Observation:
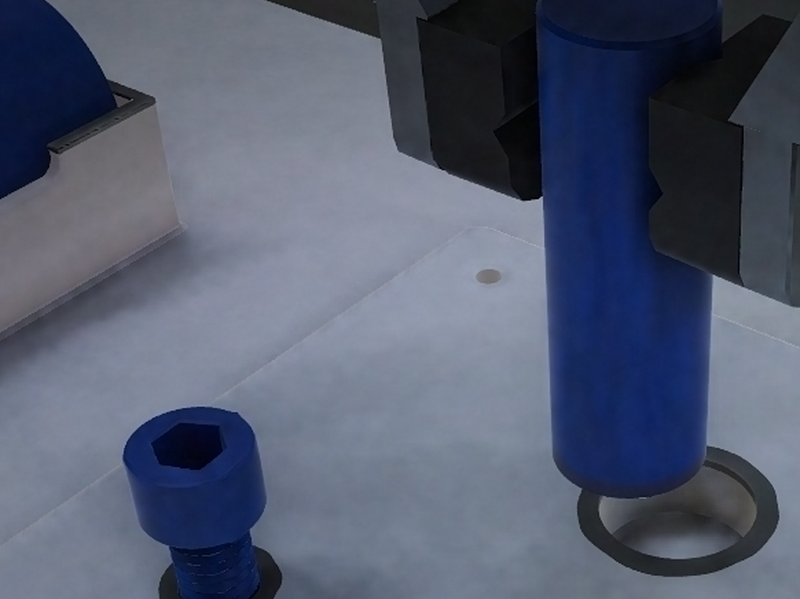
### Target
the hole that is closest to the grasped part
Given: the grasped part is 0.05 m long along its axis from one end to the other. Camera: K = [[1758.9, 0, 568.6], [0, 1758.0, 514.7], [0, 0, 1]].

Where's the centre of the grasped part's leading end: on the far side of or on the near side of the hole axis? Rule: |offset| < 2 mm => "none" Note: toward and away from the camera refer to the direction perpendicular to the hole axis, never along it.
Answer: none
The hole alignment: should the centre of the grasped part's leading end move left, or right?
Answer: Right
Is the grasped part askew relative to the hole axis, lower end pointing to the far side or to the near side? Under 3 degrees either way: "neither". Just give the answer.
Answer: neither
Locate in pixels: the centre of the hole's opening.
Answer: x=677, y=505
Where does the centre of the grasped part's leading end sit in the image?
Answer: x=629, y=452
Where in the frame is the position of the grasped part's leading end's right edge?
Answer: x=706, y=452
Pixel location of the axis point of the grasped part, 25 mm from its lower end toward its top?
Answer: x=628, y=249
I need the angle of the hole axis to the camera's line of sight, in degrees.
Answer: 50
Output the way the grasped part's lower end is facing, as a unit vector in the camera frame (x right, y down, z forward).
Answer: [0.02, 0.75, 0.66]
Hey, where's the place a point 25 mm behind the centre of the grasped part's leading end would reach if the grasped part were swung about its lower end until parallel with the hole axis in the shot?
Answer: x=628, y=247
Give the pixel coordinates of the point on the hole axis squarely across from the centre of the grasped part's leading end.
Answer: x=678, y=446
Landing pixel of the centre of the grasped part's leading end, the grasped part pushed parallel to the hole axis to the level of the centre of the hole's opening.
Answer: x=629, y=511
